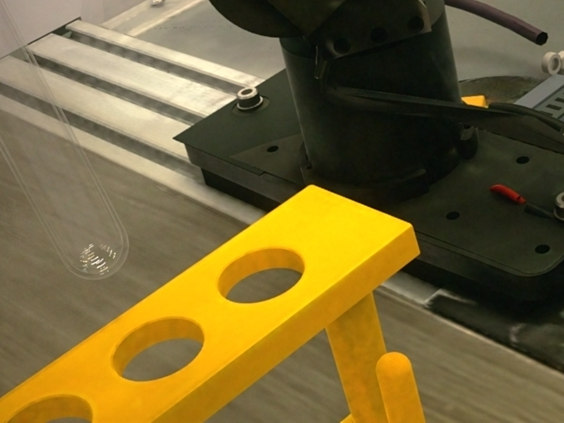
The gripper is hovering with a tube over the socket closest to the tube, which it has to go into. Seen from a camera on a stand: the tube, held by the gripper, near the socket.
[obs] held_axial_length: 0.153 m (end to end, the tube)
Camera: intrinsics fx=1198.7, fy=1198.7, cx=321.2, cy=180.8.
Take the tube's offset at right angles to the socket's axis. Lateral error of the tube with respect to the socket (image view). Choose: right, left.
Left

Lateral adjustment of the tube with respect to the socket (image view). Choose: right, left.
Right

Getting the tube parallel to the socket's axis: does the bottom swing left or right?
left

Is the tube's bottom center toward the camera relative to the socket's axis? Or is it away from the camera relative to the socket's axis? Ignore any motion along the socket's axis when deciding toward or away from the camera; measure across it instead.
toward

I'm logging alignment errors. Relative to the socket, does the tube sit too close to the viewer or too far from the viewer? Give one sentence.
It sits too close to the viewer.

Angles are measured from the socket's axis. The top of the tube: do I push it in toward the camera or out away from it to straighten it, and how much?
In toward the camera, 10 degrees

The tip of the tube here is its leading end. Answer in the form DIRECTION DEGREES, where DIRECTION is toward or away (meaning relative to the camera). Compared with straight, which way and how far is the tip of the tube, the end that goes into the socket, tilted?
toward 10

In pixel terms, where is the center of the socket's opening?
(157, 347)

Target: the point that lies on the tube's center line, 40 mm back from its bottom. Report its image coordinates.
(23, 115)

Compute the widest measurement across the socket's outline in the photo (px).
96 px

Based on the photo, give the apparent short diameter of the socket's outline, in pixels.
56 px

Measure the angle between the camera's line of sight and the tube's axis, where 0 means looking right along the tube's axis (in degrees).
68°

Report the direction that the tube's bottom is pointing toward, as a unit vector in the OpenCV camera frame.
[0.37, 0.84, 0.39]

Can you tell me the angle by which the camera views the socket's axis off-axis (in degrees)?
54°

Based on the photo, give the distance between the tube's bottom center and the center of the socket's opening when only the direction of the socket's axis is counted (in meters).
0.0244 m

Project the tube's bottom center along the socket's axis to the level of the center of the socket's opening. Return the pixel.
(142, 357)

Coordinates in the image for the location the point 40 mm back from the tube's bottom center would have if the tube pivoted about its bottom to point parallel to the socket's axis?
(47, 116)

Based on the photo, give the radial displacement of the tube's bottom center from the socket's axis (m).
0.0043 m
